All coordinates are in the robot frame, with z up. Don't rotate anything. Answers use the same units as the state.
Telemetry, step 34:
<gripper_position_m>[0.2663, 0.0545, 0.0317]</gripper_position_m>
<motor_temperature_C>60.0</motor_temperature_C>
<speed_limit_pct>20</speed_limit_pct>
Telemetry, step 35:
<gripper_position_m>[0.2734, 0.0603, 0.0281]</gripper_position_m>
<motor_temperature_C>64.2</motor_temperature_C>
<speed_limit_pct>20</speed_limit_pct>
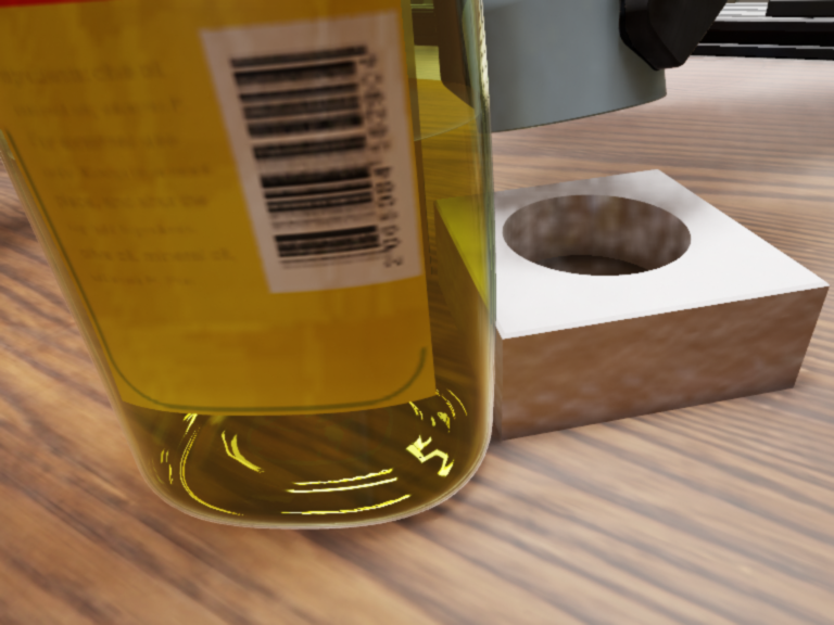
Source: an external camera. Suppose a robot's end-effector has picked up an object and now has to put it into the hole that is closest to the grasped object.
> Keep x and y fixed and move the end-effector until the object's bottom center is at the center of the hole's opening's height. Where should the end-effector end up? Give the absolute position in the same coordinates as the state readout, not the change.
[0.2734, 0.0603, 0.0045]

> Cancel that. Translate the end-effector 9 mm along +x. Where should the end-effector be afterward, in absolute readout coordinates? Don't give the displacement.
[0.2824, 0.0603, 0.0281]

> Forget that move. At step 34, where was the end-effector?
[0.2663, 0.0545, 0.0317]
